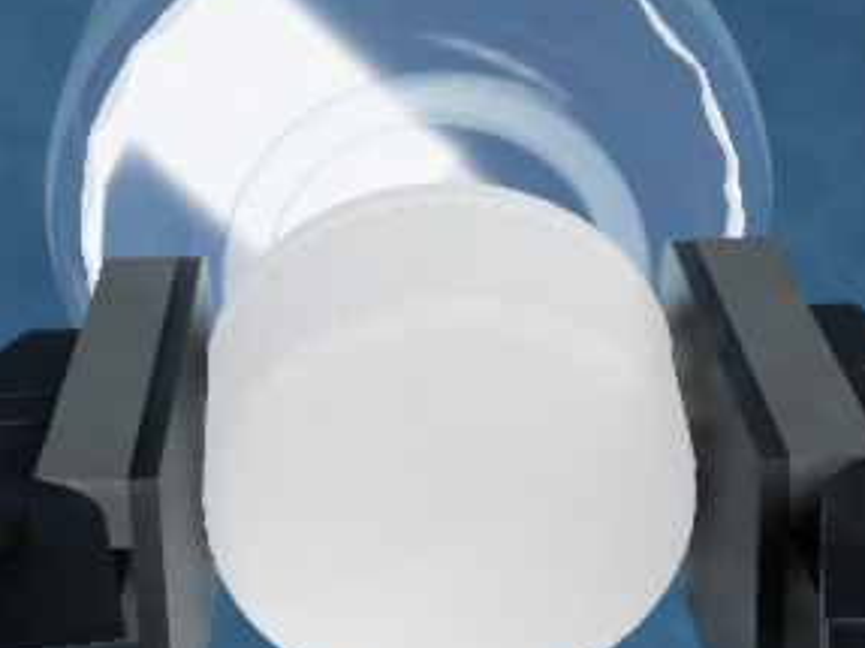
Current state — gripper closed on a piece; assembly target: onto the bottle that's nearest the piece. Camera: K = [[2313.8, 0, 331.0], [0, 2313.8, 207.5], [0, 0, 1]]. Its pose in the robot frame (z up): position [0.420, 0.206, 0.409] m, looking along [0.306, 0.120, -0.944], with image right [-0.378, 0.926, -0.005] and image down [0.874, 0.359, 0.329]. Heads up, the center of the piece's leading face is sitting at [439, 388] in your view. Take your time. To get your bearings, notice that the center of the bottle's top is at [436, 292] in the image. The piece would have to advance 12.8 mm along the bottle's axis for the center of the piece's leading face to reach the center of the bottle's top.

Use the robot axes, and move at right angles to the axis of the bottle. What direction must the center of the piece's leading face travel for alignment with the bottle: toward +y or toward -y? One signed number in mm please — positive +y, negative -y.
-0.5

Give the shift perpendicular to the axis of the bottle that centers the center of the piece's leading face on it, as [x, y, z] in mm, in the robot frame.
[-2.0, -0.5, 0.0]

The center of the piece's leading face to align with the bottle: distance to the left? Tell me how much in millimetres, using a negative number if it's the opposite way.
-0.5

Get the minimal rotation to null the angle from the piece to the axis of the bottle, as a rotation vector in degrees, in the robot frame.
[4, -8, 0]

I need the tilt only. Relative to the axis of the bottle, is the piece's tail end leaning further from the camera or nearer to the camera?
further

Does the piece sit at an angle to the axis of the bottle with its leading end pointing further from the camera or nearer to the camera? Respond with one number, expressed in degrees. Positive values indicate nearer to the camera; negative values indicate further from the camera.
9

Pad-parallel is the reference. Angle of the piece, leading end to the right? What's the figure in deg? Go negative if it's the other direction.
-1

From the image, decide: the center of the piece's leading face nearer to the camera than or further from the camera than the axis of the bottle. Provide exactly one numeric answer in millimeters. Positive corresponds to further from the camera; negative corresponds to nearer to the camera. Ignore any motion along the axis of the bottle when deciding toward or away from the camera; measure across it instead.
2.0
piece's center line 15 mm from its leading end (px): [451, 519]
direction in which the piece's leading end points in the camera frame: [-0.01, -0.47, 0.88]
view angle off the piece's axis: 33 deg
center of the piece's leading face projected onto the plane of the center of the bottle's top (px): [432, 318]
